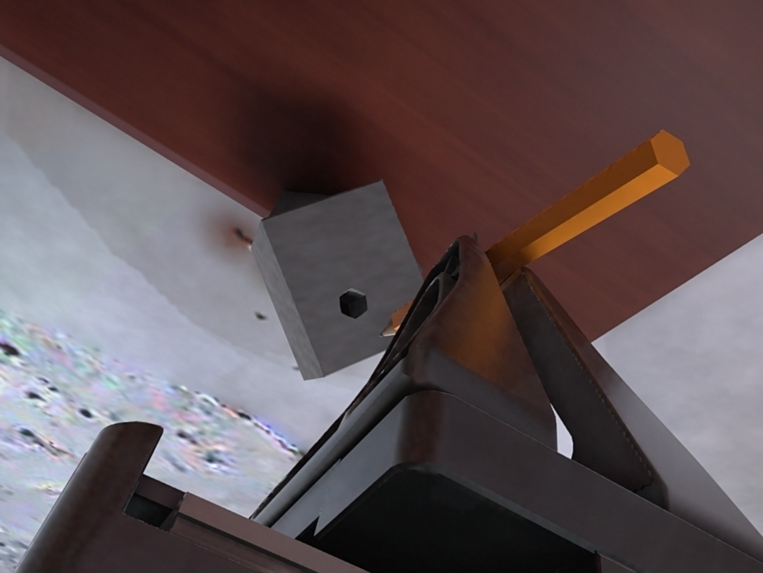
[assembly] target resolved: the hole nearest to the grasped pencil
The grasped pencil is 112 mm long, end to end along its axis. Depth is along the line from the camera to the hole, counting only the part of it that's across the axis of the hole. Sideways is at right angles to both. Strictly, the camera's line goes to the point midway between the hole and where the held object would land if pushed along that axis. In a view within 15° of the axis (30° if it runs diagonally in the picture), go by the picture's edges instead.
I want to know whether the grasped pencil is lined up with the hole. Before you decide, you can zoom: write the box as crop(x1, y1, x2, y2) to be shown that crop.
crop(280, 240, 460, 420)
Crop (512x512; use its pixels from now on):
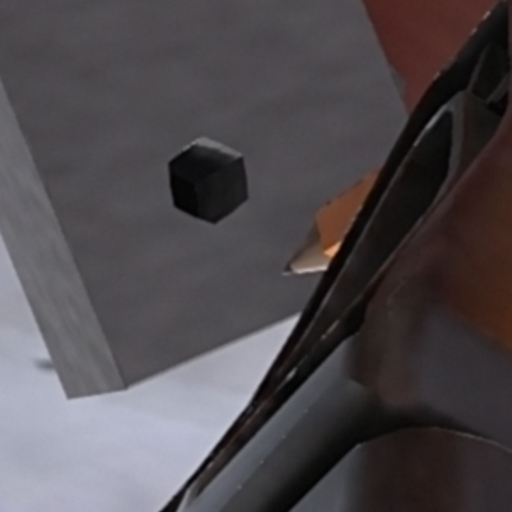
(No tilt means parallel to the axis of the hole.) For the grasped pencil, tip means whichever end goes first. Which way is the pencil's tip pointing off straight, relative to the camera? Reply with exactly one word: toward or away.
toward
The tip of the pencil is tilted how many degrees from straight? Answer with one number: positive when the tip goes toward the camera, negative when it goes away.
+11°
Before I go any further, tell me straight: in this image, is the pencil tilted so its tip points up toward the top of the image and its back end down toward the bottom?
No
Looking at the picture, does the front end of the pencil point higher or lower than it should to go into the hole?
lower
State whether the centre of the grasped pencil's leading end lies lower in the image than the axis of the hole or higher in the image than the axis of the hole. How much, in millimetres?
Lower, 12.6 mm
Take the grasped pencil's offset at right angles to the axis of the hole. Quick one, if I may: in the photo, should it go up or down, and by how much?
Up, 12.6 mm
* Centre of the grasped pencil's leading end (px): (282, 273)
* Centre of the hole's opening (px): (208, 180)
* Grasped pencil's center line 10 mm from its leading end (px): (321, 248)
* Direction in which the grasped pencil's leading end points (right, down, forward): [-0.39, 0.31, 0.87]
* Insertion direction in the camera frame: [-0.27, 0.16, 0.95]
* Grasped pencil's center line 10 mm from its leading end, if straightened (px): (308, 264)
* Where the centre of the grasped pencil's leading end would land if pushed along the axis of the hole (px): (247, 285)
